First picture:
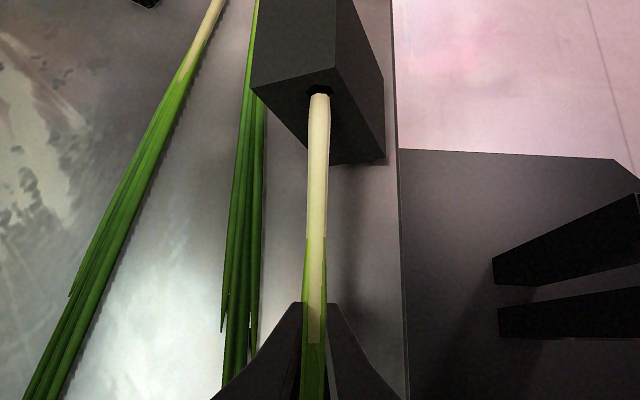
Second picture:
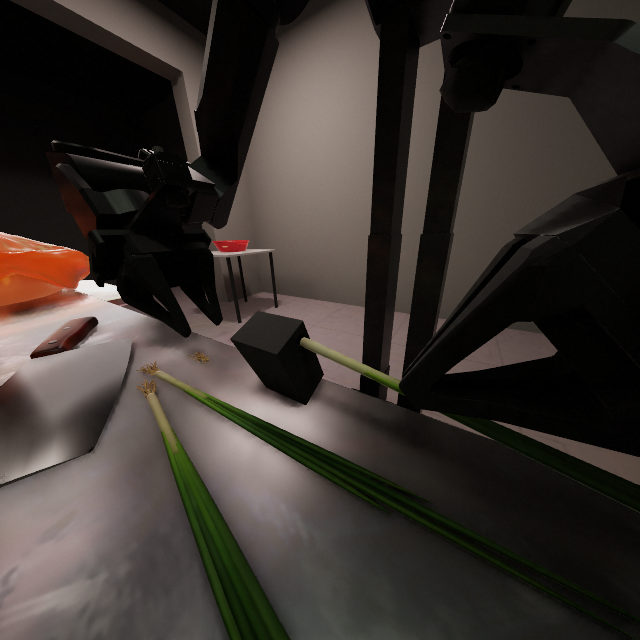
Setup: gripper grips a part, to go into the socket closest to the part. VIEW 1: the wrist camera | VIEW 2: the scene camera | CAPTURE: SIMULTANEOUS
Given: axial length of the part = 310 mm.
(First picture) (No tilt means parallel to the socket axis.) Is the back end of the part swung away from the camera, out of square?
Yes
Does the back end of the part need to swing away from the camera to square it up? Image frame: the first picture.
No
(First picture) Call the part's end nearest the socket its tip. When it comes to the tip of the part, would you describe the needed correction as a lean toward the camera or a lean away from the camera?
Away
